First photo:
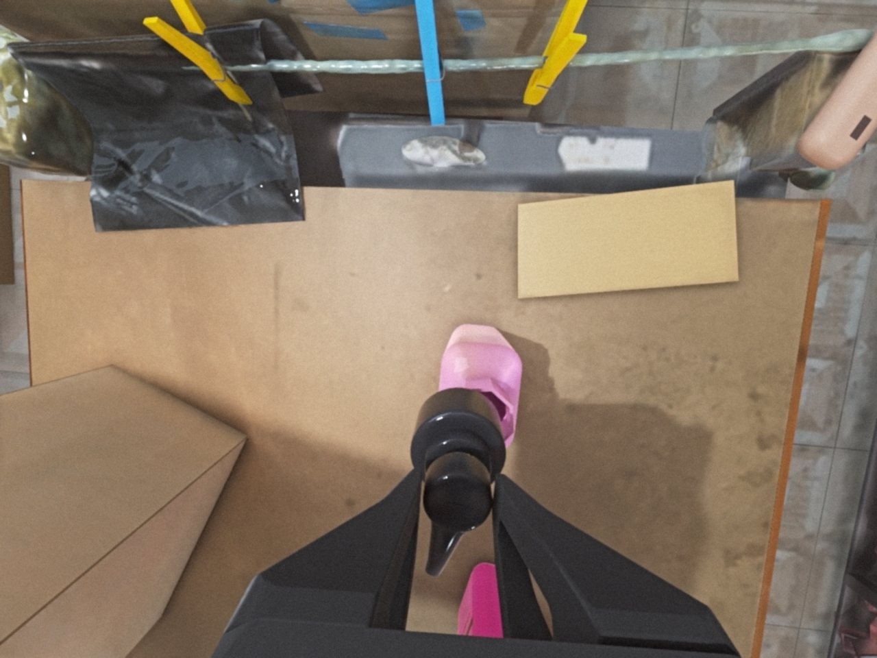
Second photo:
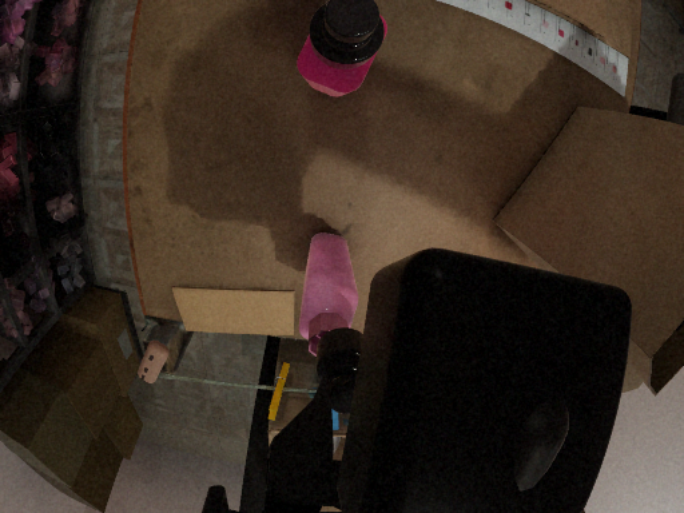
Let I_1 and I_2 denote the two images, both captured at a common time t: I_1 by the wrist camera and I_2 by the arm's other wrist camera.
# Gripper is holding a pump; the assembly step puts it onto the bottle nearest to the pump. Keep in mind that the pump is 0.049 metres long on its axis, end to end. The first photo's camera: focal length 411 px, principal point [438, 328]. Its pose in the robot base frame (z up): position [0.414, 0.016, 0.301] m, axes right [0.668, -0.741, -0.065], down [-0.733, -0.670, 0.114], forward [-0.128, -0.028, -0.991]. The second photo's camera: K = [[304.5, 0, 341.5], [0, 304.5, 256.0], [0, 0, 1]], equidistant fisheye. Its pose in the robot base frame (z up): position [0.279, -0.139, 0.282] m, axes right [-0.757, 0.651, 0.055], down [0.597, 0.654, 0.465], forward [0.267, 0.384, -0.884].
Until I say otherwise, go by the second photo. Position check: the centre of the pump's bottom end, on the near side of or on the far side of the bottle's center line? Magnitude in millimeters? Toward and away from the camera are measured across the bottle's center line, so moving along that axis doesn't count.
0.2 mm to the near side
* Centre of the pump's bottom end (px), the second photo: [343, 349]
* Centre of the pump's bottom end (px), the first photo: [458, 427]
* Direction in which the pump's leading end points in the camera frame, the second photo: [-0.06, -0.35, 0.94]
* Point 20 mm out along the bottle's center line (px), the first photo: [482, 438]
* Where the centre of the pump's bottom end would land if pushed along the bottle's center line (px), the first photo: [458, 423]
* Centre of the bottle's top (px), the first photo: [480, 420]
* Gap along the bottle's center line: 4.2 mm
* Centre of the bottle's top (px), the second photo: [328, 345]
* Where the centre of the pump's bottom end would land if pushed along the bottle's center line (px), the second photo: [342, 344]
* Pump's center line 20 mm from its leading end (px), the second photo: [344, 368]
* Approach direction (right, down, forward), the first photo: [0.07, -0.11, 0.99]
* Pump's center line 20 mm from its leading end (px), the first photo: [457, 452]
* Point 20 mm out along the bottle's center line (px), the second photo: [329, 367]
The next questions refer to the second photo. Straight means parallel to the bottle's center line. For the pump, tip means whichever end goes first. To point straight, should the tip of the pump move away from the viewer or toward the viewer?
toward
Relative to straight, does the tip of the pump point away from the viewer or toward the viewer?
away
